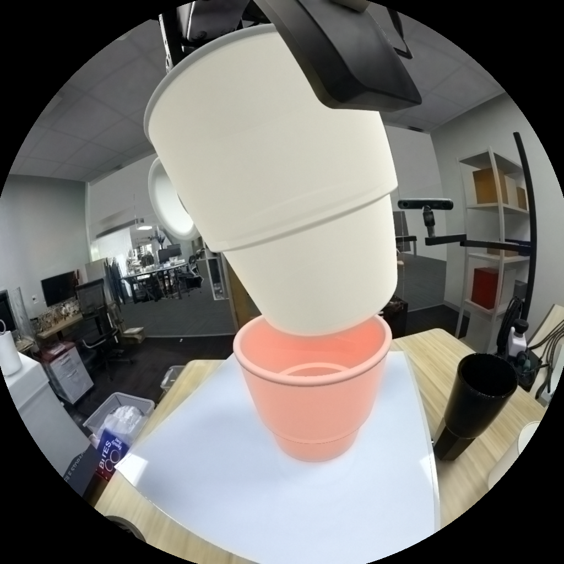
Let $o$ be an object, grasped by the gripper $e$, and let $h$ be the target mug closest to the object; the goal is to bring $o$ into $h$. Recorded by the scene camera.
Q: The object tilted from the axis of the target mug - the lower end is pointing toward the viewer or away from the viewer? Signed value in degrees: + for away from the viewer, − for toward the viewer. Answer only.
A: 15
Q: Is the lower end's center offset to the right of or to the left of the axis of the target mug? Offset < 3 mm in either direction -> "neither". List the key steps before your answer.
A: Lower end at [328, 289], target mug at [311, 329]
Gap along the axis ≈ 17.3 mm
Pushed straight in, it lands at [330, 334]
Its miss has a component of 18.5 px to the right
Scale that way ≈ 2.61 px/mm
Offset = 18.5 / 2.61 = 7.1 mm
So: right
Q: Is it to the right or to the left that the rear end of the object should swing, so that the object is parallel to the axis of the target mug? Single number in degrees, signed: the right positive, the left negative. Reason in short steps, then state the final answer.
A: Lower end at [328, 289]
50 mm back along its center line: [273, 141]
If it were straight, that would be at [312, 145]
The difference has a component of 36.4 px to the left
At about 3.24 px/mm, that's 36.4 / 3.24 = 11.2 mm
Its rear end leans asin(11.2 / 50) = 13° that way, so its lower end points to the right
So: 13
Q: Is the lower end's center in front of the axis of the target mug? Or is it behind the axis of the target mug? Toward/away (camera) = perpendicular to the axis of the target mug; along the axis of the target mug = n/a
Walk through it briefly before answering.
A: Lower end at [328, 289], target mug at [311, 329]
Gap along the axis ≈ 17.3 mm
Pushed straight in, it lands at [330, 334]
Its miss has a component of 6.1 px toward the viewer
Scale that way ≈ 1.2 px/mm
Offset = 6.1 / 1.2 = 5.1 mm
So: in front
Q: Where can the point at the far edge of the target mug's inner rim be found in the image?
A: [312, 304]
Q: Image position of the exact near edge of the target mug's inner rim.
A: [309, 375]
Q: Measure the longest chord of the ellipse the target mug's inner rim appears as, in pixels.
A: 146
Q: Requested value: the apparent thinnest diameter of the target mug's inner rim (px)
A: 70
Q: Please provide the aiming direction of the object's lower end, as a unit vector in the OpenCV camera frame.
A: [0.37, 0.83, 0.41]
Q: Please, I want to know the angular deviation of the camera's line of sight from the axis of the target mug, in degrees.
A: 63
